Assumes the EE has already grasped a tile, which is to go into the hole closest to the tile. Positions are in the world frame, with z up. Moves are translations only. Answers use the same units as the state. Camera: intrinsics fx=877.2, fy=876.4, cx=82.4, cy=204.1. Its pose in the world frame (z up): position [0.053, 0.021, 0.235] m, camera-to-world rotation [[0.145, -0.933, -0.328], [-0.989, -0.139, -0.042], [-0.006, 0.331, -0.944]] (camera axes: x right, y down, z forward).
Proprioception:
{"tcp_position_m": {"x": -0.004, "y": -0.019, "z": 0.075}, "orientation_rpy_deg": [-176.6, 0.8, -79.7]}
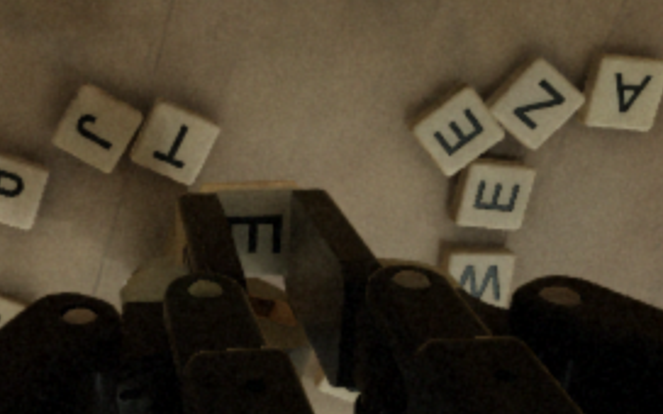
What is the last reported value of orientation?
[-176.6, 0.8, -79.7]
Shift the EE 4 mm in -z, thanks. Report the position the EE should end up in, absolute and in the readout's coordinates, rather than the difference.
{"x": -0.004, "y": -0.019, "z": 0.071}
